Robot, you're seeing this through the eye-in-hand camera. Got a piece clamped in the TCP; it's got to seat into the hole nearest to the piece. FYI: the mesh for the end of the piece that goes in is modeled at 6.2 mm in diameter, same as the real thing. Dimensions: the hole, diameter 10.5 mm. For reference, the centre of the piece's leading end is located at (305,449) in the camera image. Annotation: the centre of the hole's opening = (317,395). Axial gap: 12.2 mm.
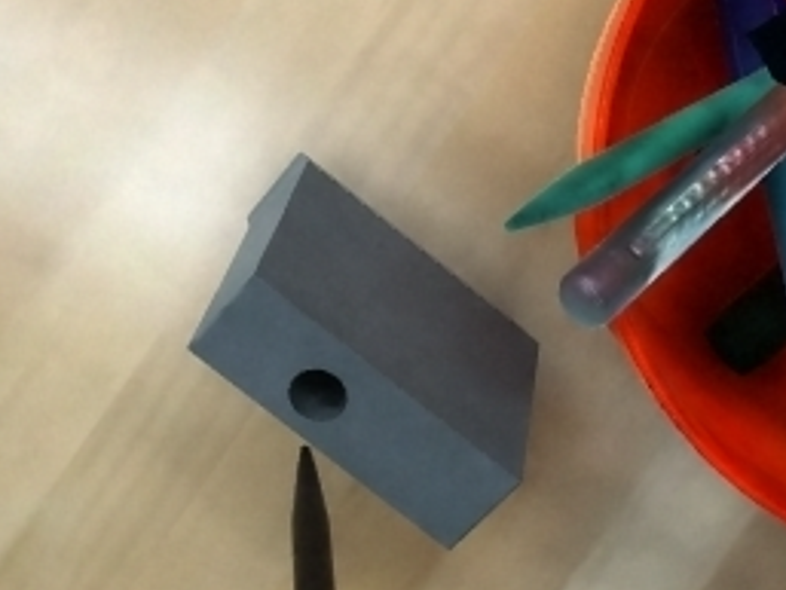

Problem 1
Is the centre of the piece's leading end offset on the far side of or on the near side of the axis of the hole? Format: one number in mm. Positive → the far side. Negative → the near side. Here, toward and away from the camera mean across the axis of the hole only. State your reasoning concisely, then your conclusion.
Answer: Leading end at (305,449), hole at (317,395)
Gap along the axis ≈ 12.2 mm
Pushed straight in, it lands at (318,409)
Its miss has a component of 13.0 px to the far side
Scale that way ≈ 4.85 px/mm
Offset = 13.0 / 4.85 = 2.7 mm
Answer: 2.7
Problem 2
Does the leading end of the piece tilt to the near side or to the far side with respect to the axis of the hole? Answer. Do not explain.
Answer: far side
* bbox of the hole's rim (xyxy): [288, 369, 347, 421]
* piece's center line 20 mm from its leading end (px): (309,520)
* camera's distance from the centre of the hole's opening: 29.6 cm
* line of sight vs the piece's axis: 33 deg
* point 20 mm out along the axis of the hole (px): (295,460)
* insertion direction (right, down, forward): [0.16, -0.35, 0.92]
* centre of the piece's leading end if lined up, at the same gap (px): (304,434)
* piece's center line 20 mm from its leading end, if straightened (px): (280,520)
